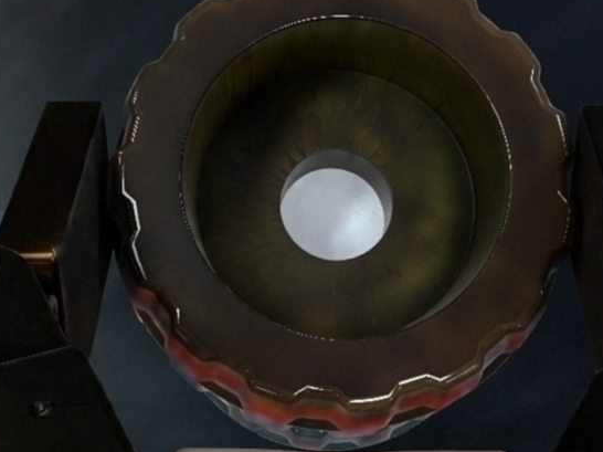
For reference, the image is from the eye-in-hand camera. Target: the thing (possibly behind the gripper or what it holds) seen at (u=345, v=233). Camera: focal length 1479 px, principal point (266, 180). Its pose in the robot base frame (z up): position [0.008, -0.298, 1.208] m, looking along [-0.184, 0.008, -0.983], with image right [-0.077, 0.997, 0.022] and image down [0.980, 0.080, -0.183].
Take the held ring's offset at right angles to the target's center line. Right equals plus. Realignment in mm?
2.5 mm
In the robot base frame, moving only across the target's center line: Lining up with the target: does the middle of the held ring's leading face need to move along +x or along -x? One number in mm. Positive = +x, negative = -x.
0.6
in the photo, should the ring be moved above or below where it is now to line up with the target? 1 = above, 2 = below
2
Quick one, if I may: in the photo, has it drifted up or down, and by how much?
Up, 0.8 mm
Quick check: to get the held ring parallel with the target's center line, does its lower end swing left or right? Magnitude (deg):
0 deg
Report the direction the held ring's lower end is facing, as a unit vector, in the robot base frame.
[0.03, 0.01, -1.00]
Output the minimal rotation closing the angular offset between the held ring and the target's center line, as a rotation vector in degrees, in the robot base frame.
[-1, 2, 0]
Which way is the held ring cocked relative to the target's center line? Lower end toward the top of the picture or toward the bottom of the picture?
down
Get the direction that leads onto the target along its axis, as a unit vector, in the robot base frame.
[0.00, 0.00, -1.00]
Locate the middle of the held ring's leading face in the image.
(331, 221)
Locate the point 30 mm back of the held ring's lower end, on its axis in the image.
(344, 177)
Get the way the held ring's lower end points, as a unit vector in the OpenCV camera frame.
[-0.01, 0.21, 0.98]
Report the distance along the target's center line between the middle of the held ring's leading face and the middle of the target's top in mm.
Hard to tell when looking along the axis: probably 0 to 10 mm. A side view would help.
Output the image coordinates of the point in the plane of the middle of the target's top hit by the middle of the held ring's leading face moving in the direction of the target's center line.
(328, 227)
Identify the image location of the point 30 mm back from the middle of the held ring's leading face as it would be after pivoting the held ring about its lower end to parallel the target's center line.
(346, 183)
